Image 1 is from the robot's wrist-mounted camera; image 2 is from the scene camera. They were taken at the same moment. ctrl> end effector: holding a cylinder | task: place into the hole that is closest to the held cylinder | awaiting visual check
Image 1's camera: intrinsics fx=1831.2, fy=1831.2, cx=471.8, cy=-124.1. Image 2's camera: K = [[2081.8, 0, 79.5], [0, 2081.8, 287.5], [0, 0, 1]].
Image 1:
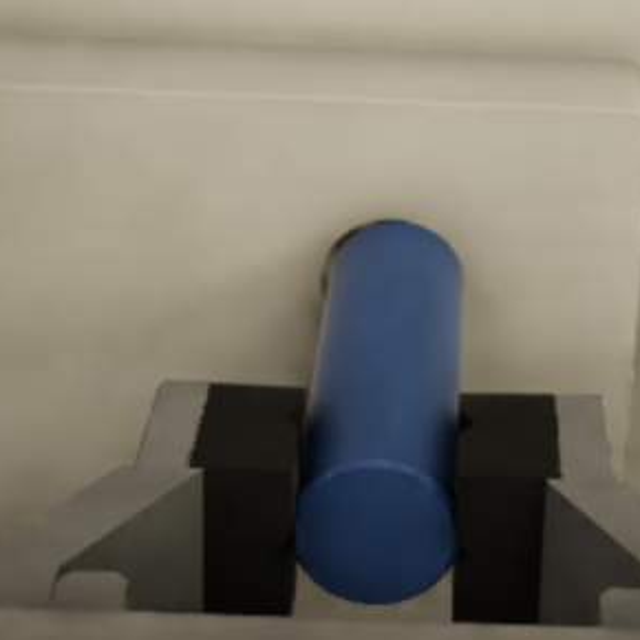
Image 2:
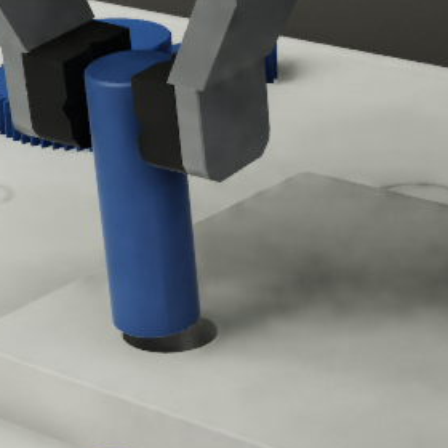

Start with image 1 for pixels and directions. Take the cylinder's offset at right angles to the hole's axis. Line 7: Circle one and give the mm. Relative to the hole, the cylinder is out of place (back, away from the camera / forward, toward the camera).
Forward, toward the camera, 2.7 mm

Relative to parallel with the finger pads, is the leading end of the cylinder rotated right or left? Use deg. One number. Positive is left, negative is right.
0

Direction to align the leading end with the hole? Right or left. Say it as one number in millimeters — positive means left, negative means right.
0.6

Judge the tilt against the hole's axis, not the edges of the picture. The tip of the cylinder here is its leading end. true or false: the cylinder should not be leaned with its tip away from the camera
true
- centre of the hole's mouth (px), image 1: (391, 282)
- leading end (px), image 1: (397, 280)
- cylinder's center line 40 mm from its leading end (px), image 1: (379, 478)
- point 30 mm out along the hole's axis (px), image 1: (379, 441)
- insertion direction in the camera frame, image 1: [0.00, -0.36, 0.93]
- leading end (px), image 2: (156, 317)
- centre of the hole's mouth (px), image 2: (170, 331)
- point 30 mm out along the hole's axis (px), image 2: (163, 177)
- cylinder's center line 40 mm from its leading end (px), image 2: (134, 114)
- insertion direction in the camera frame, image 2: [0.06, 0.92, 0.40]
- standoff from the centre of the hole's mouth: 3.6 mm
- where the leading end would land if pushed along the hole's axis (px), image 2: (157, 335)
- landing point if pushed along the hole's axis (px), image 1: (398, 264)
